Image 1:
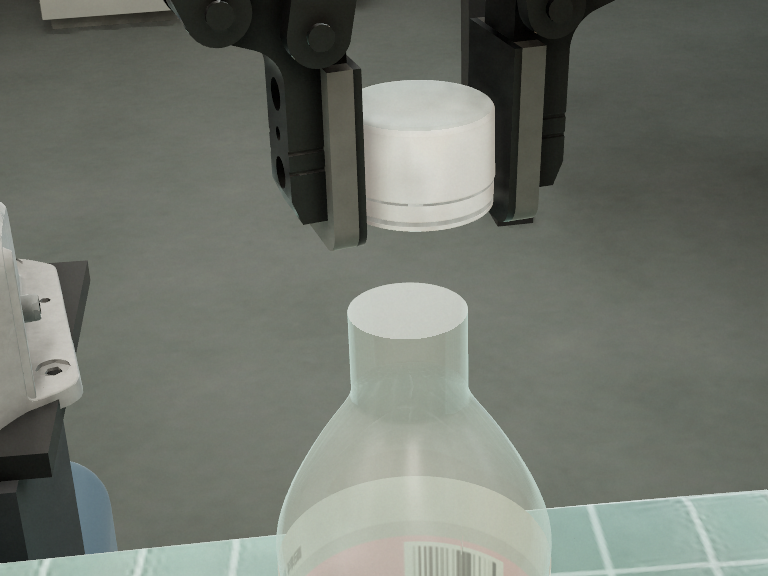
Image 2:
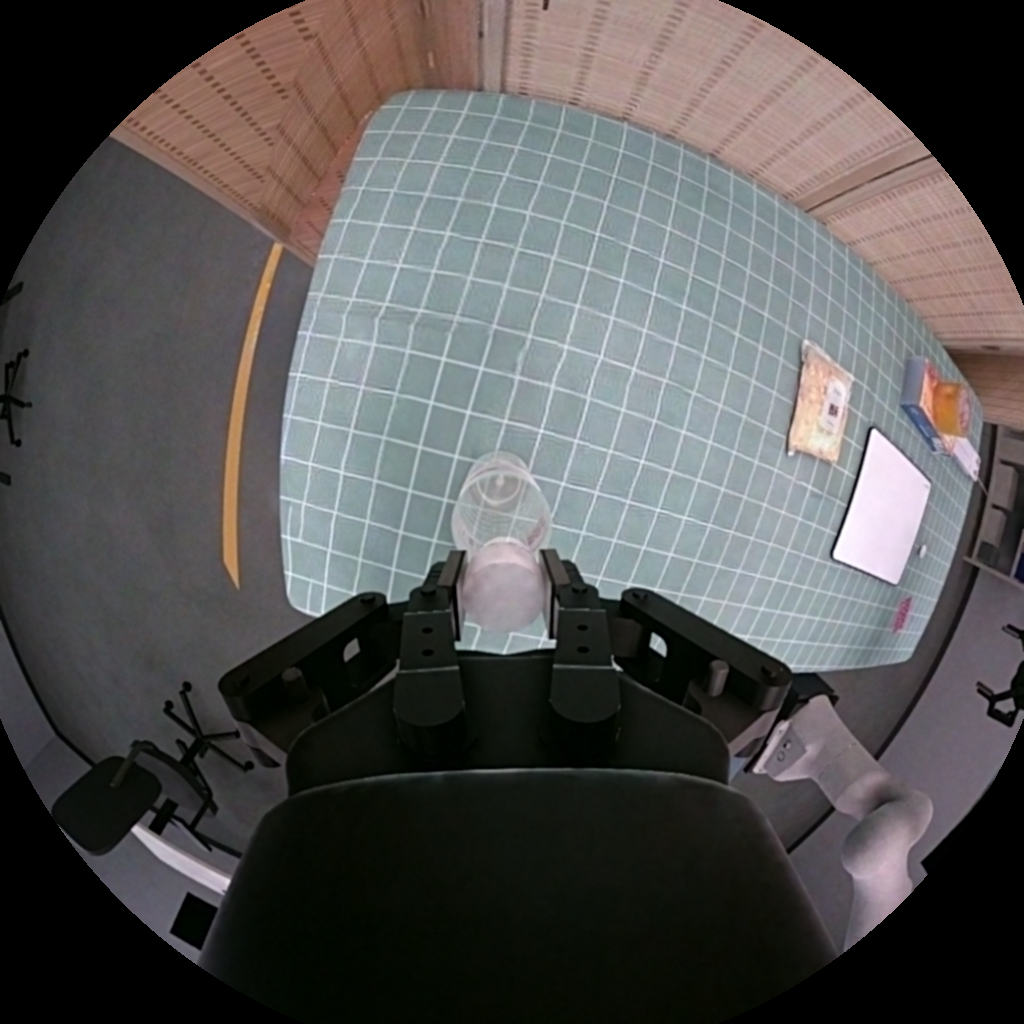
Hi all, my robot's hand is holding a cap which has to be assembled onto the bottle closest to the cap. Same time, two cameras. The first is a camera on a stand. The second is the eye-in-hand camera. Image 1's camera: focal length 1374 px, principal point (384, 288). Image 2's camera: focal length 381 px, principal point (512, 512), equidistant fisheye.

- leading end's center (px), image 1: (417, 200)
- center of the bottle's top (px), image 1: (407, 309)
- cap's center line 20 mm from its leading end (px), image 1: (416, 107)
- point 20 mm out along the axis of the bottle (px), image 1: (405, 225)
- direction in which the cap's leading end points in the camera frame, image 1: [0.02, 0.89, 0.45]
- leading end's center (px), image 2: (503, 576)
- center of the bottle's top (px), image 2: (504, 561)
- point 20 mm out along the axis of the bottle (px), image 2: (505, 579)
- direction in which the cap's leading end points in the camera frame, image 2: [-0.03, -0.26, 0.96]
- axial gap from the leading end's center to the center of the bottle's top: 27.4 mm
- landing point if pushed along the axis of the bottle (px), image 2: (502, 552)
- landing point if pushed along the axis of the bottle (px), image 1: (420, 319)
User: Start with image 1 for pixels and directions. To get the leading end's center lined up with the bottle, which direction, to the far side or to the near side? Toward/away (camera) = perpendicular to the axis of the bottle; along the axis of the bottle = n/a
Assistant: far side
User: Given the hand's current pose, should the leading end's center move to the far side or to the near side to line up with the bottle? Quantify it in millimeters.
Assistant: far side, 4.3 mm
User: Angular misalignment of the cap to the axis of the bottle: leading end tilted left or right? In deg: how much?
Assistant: left, 1°
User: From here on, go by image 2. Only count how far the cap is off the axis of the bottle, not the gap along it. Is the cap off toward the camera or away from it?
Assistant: toward
